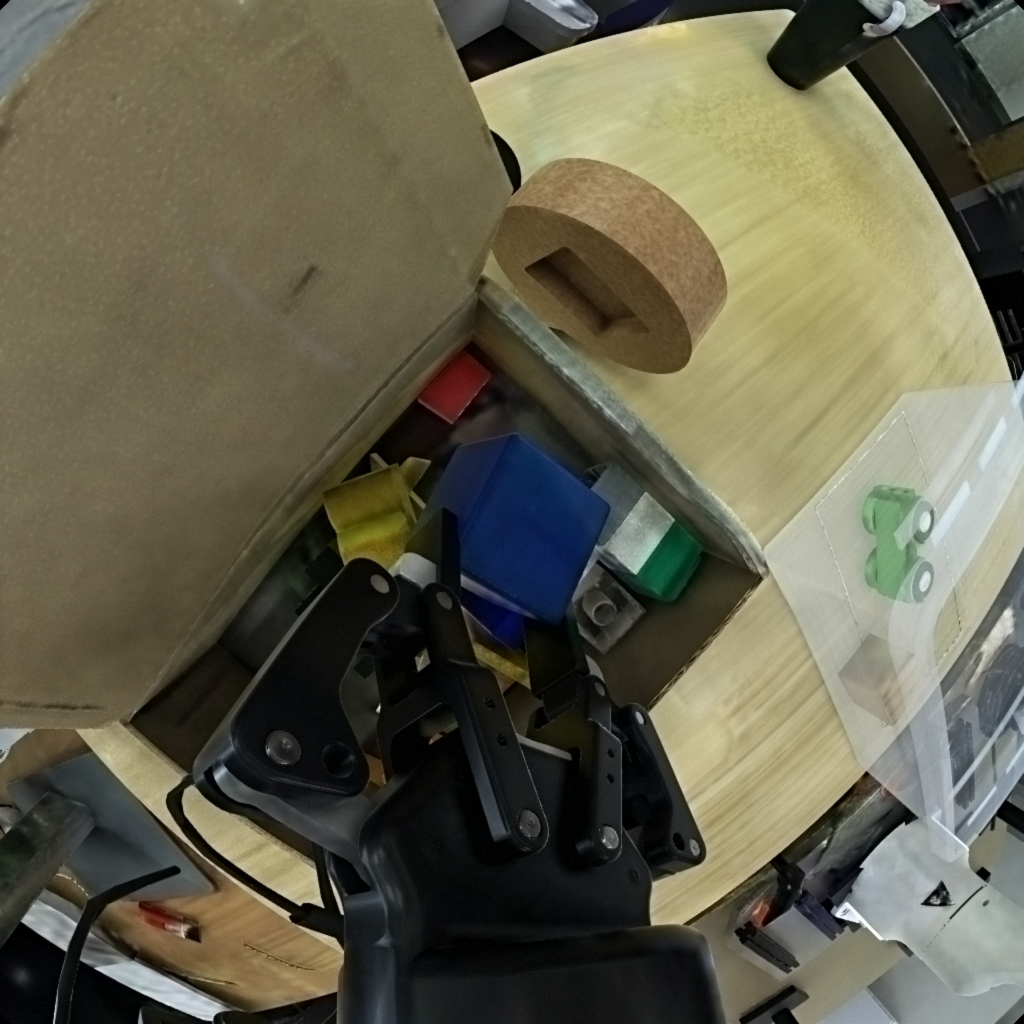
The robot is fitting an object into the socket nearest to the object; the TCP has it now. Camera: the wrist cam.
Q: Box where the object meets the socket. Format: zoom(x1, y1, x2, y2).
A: zoom(330, 120, 850, 640)
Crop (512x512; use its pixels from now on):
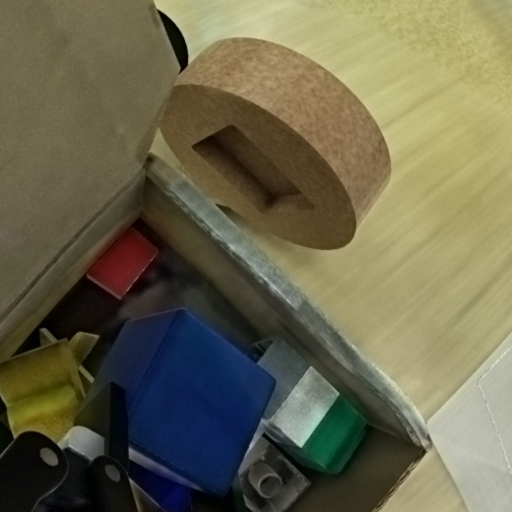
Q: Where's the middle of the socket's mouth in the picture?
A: [250, 174]
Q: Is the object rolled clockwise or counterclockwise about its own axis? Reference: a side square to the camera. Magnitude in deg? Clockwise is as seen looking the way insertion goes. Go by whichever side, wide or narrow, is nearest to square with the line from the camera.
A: clockwise, 28°
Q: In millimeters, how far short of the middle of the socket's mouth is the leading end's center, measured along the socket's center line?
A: 75.8 mm
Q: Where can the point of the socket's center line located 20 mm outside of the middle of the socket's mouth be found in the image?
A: [224, 207]
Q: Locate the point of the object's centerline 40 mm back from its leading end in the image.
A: [153, 439]
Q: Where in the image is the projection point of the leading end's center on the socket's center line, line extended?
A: [145, 310]
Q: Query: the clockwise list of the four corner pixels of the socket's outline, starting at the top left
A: [189, 146], [232, 123], [317, 209], [263, 215]
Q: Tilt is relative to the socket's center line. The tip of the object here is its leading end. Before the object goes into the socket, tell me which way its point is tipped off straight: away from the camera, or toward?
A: Away
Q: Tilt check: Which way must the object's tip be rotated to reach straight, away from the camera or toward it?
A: The tip must be rotated 15° toward the camera.
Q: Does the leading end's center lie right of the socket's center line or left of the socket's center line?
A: right
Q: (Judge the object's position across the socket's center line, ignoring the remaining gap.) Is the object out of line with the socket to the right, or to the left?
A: right
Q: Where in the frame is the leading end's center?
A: [200, 347]
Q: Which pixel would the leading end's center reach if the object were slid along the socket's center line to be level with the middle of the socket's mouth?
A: [307, 201]
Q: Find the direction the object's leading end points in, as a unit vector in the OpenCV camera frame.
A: [0.44, -0.86, 0.24]
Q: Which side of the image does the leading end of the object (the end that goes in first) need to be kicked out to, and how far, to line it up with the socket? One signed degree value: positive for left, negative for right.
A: -8°
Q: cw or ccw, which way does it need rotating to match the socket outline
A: ccw
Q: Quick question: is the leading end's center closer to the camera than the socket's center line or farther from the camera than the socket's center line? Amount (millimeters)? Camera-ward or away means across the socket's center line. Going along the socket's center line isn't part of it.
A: closer, 13.2 mm
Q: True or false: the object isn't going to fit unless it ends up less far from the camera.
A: False
